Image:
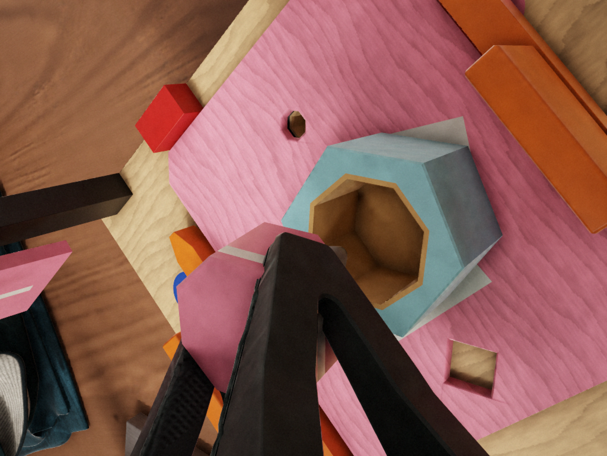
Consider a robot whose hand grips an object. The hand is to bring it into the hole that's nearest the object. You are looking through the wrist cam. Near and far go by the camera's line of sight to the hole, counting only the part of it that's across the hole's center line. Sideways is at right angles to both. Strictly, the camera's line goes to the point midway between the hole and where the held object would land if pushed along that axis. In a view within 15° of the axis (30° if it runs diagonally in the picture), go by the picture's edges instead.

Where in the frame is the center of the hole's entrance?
[364, 242]

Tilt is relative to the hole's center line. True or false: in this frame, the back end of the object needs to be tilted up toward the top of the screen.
True

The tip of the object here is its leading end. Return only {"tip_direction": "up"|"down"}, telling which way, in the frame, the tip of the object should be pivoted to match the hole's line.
{"tip_direction": "down"}

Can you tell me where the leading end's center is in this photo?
[340, 253]

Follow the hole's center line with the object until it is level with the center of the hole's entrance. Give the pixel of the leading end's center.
[367, 239]

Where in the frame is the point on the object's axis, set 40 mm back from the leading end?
[248, 329]

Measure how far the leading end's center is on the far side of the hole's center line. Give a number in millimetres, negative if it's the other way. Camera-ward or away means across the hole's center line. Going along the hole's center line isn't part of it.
-1.5

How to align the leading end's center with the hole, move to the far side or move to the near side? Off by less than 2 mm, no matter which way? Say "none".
none

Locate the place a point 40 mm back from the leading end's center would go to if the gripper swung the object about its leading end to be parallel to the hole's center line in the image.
[241, 306]

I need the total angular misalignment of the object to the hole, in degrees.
7.3°
